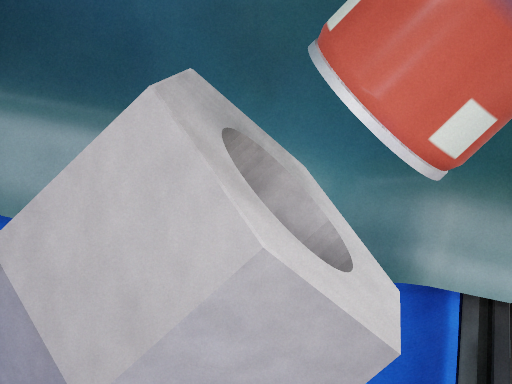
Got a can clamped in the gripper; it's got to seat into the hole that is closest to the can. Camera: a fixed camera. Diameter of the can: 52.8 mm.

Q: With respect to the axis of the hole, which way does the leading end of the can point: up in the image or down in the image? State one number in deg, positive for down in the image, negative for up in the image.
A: 2.2
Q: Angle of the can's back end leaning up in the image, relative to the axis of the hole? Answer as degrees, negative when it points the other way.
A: 2.2
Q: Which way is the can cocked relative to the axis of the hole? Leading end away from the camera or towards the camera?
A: away
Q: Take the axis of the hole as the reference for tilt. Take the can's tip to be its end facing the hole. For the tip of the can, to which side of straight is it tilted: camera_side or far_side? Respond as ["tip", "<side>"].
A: ["tip", "far_side"]
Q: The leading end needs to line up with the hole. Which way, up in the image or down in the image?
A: down
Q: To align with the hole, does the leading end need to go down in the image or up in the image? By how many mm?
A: down, 1.8 mm
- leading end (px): (375, 111)
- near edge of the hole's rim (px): (272, 213)
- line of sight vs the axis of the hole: 78.0°
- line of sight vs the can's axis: 80.6°
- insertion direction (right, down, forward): [-0.72, 0.66, 0.23]
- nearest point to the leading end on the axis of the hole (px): (380, 115)
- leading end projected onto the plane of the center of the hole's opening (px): (282, 195)
